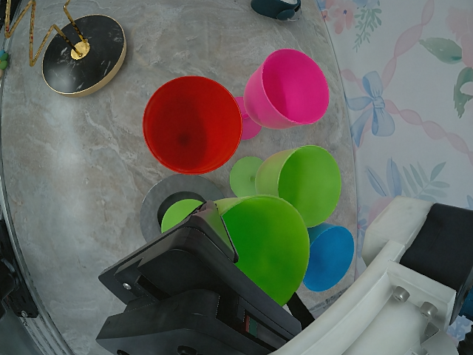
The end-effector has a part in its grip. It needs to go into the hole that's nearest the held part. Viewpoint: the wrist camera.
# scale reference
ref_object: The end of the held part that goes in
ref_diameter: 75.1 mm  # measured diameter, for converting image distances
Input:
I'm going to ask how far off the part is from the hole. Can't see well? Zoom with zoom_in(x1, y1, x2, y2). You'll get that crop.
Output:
zoom_in(100, 135, 320, 355)
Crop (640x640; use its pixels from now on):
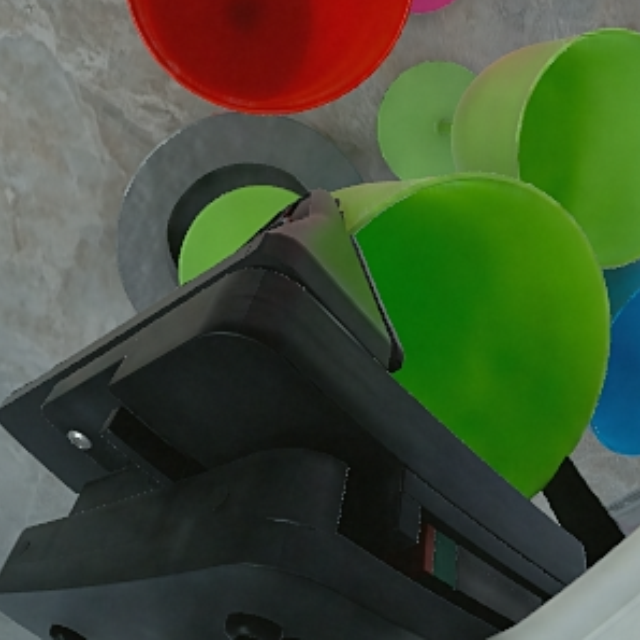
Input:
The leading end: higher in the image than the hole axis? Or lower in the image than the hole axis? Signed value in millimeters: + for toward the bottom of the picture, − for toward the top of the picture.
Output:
+5.2
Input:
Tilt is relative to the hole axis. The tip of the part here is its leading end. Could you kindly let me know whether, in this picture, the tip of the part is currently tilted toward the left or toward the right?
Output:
The tip is tilted toward the left.
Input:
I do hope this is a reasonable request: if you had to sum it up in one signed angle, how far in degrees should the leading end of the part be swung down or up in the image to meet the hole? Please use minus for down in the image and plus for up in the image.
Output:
+7°
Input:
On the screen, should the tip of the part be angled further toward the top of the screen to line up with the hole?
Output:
Yes
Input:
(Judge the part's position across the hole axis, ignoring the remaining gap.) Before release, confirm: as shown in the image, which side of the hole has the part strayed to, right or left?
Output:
Right
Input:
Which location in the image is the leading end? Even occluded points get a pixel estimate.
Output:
[261, 269]
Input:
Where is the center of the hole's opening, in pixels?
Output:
[248, 247]
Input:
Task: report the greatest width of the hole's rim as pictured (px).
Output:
167
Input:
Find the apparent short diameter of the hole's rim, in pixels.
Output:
163
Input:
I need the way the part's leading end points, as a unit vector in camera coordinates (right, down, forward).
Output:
[-0.46, 0.09, 0.88]
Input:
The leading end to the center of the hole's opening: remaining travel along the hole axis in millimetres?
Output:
Can't tell exactly from nearly end-on: roughly 2 to 33 mm. A look from the side would help.
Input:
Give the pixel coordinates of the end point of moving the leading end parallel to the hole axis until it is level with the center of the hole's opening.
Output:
[256, 257]
